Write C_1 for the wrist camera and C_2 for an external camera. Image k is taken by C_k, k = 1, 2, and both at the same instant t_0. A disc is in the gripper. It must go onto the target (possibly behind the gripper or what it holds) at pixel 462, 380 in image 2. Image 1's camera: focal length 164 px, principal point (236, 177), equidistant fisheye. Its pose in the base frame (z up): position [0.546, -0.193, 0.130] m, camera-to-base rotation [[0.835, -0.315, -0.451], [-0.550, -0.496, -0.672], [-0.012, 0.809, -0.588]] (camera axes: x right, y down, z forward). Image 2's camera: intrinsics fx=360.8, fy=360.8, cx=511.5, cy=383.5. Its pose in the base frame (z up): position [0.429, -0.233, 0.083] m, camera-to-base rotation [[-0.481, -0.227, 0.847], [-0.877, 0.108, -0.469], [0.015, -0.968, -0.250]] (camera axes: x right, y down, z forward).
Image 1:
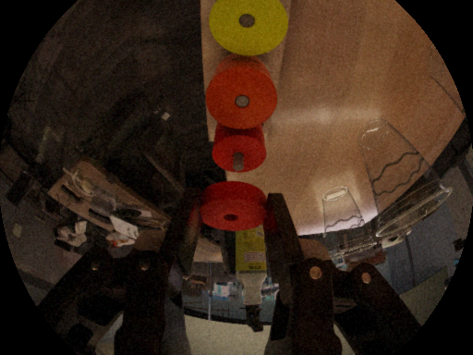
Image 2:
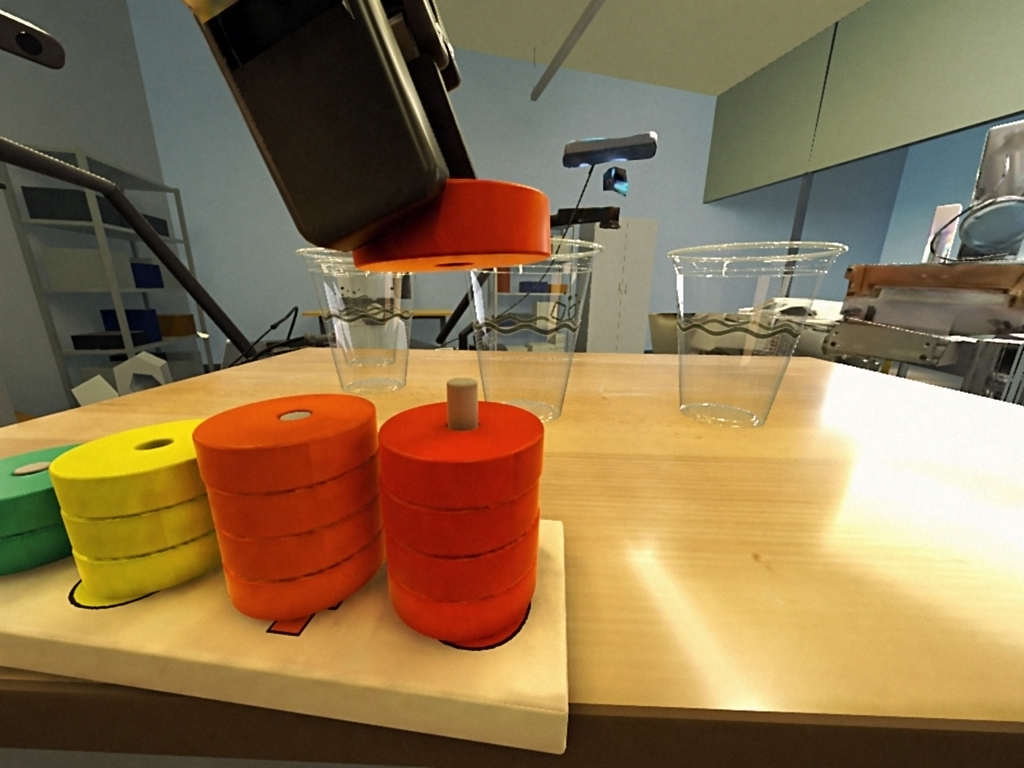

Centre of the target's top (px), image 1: (238, 168)
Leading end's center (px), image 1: (233, 201)
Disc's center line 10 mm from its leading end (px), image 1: (232, 217)
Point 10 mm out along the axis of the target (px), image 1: (238, 180)
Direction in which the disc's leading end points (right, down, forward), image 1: [0.02, -0.76, 0.65]
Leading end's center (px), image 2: (456, 264)
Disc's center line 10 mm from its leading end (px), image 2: (450, 209)
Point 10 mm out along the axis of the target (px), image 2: (461, 334)
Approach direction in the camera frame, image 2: [-0.02, 0.97, 0.25]
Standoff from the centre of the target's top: 23.9 mm
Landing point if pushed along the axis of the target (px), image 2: (458, 383)
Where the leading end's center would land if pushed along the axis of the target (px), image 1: (233, 167)
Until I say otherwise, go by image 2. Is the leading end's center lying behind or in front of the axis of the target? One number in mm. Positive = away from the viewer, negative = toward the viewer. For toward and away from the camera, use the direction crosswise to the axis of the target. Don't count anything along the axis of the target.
-2.6
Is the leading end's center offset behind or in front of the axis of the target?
In front
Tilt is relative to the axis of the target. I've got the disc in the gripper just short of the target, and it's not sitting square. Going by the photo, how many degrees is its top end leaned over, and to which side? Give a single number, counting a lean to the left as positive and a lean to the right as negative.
5°
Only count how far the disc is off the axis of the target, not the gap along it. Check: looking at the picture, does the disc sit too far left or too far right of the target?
Too far left
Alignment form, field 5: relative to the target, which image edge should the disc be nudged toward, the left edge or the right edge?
Right edge
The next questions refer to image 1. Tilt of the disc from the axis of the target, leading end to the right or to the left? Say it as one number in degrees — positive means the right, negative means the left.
+1
